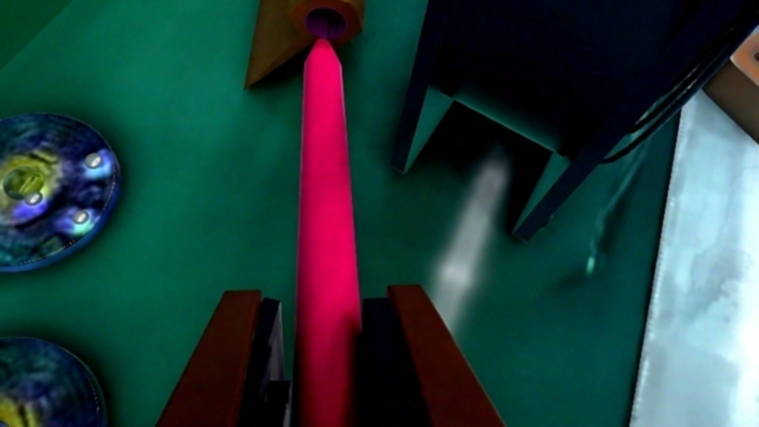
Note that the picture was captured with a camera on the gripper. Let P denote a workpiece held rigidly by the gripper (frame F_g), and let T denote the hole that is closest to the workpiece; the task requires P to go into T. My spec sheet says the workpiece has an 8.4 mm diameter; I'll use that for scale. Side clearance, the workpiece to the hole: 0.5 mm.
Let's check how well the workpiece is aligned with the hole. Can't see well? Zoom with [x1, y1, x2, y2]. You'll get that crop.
[220, 0, 420, 200]
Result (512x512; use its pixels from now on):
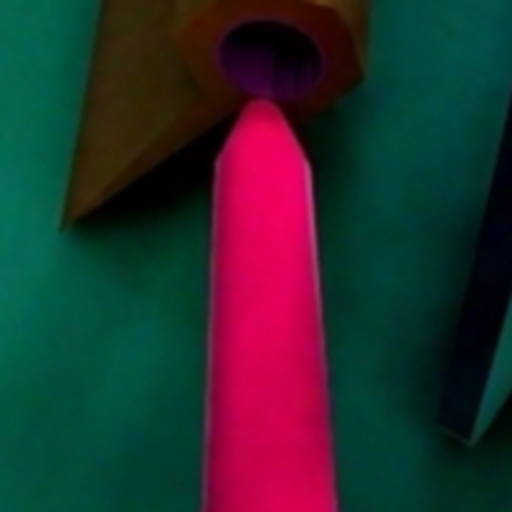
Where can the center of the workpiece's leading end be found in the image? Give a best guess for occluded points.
[261, 119]
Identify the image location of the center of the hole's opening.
[270, 60]
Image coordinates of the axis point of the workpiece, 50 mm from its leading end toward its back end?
[267, 440]
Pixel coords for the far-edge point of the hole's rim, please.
[266, 97]
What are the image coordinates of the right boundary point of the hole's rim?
[322, 68]
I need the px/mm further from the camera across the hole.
8.2
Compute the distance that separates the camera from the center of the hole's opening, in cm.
13.3 cm
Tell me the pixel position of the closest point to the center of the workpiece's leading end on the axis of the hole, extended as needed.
[269, 74]
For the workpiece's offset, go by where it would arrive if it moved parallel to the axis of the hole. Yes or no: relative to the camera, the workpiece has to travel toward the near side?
Yes
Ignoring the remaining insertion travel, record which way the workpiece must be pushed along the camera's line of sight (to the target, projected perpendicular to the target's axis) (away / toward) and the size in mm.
Toward, 5.8 mm
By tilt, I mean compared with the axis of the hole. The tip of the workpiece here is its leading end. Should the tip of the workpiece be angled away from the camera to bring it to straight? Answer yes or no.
no
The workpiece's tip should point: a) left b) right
b
